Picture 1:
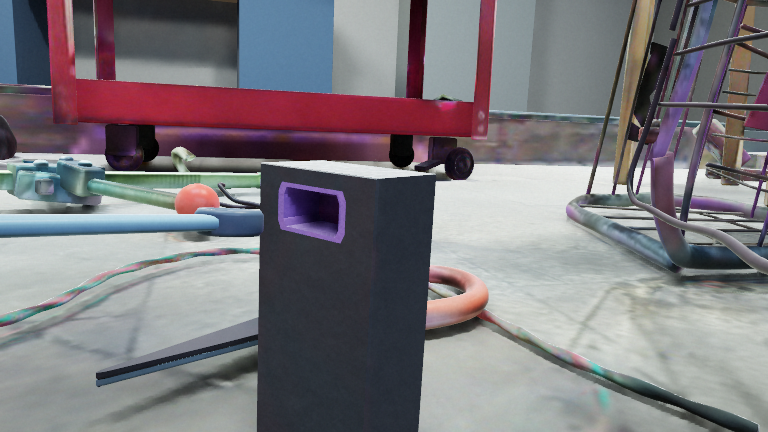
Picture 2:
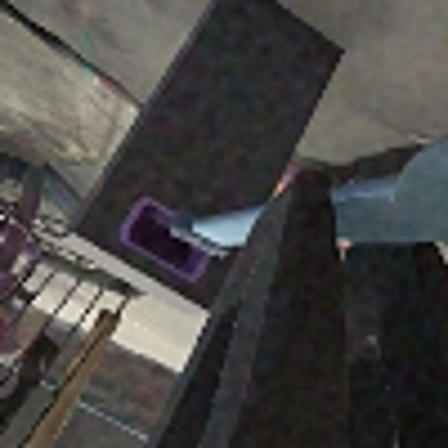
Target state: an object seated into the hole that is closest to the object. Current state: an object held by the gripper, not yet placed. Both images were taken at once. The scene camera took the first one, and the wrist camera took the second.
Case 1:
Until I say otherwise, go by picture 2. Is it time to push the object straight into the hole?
No. Swing the object's tail end 2.2 degrees toward the top of the picture and 6.4 degrees away from the viewer, pivoting on its leading end. Turn it 4.5 degrees clockwise, as seen from its tail end. Shift the object 2 mm toward the viewer. Then slide it straight in.

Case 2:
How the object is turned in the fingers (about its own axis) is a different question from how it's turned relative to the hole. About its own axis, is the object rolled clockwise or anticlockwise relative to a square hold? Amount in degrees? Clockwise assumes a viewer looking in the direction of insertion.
6.5 degrees clockwise
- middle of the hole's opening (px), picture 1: [310, 211]
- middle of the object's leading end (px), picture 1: [254, 221]
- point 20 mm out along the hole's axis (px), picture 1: [239, 220]
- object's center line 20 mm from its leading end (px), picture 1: [173, 222]
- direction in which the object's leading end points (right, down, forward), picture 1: [0.57, -0.01, 0.82]
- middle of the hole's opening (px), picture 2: [169, 239]
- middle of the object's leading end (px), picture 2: [196, 233]
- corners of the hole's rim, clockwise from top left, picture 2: [146, 201], [211, 240], [191, 277], [124, 237]
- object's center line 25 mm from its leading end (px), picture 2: [225, 230]
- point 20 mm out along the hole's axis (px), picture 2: [195, 231]
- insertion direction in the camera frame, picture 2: [-0.43, 0.28, 0.86]
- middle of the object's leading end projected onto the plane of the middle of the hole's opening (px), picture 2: [177, 238]
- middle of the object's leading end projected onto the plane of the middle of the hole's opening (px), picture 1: [305, 214]
